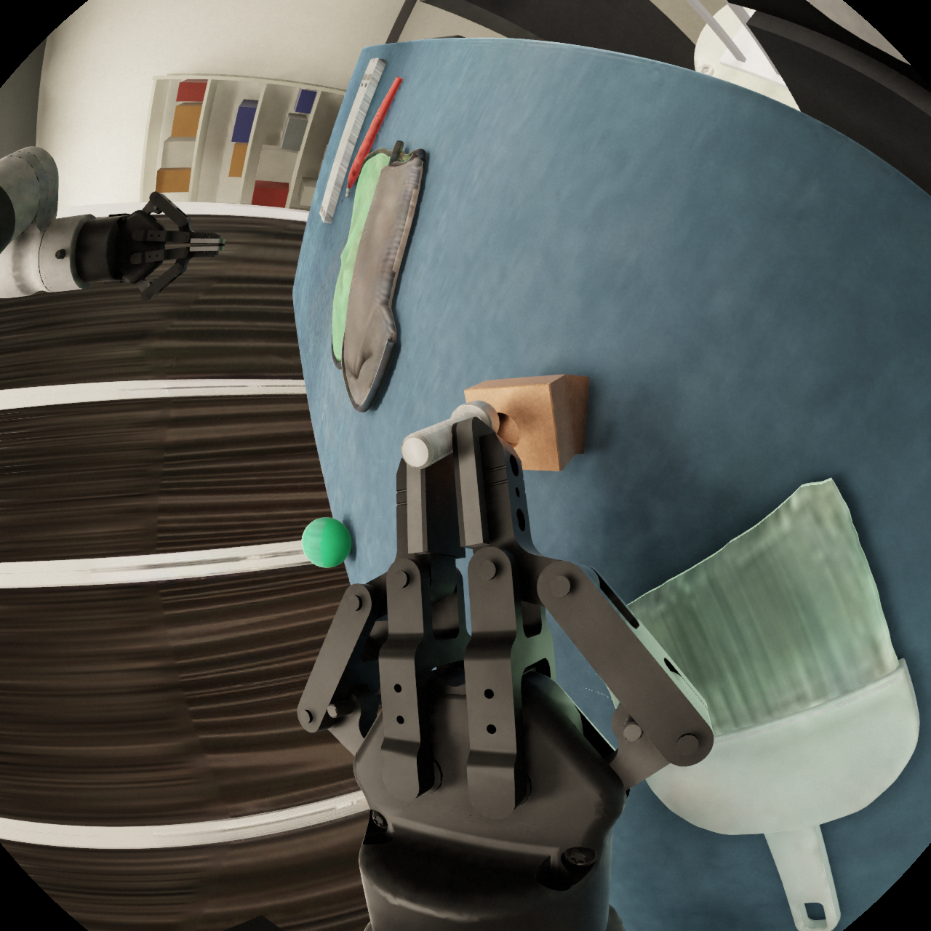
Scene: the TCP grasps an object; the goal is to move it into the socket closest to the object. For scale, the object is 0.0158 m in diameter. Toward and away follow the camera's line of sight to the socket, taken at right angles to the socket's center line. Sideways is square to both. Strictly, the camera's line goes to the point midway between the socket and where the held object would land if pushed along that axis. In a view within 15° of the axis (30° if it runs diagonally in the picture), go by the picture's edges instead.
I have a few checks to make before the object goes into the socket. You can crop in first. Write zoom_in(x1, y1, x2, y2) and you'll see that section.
zoom_in(350, 280, 590, 520)
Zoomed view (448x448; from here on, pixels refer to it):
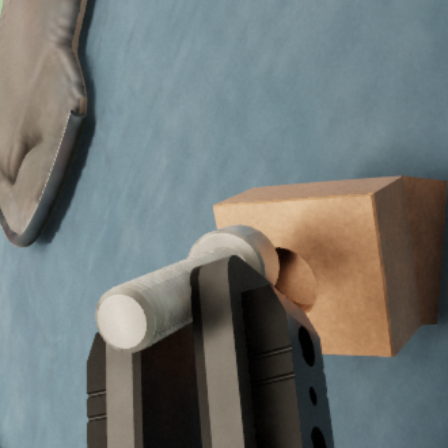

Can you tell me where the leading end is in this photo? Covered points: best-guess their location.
[242, 263]

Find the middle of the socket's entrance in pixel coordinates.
[281, 285]

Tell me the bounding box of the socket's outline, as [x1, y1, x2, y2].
[246, 247, 317, 321]

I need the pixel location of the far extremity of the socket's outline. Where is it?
[253, 301]

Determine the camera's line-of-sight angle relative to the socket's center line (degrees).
33°

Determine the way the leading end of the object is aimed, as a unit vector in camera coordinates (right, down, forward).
[0.37, -0.26, 0.89]

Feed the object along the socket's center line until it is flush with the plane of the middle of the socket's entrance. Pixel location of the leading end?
[275, 244]

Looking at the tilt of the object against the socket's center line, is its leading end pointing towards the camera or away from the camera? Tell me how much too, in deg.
away, 13°

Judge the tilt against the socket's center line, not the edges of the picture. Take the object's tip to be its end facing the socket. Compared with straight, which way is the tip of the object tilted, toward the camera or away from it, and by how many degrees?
Away from the camera, 13°

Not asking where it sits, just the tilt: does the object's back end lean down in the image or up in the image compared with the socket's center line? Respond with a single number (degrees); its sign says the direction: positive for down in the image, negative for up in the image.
-1

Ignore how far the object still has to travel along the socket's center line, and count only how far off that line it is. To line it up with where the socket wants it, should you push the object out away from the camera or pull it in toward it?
Push out

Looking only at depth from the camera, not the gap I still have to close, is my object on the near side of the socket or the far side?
It's on the near side.
